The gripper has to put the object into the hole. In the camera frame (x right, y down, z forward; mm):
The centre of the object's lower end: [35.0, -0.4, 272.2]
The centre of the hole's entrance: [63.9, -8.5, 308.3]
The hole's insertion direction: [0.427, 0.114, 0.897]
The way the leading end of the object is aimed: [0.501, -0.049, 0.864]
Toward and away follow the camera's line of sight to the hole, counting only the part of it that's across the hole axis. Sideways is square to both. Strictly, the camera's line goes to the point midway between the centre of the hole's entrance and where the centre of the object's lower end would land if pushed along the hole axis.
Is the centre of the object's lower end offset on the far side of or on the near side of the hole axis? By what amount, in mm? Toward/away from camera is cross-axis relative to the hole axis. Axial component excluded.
4 mm to the far side

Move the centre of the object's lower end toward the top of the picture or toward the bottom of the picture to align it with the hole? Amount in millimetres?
16 mm up

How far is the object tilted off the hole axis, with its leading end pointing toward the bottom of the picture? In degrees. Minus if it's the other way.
-10
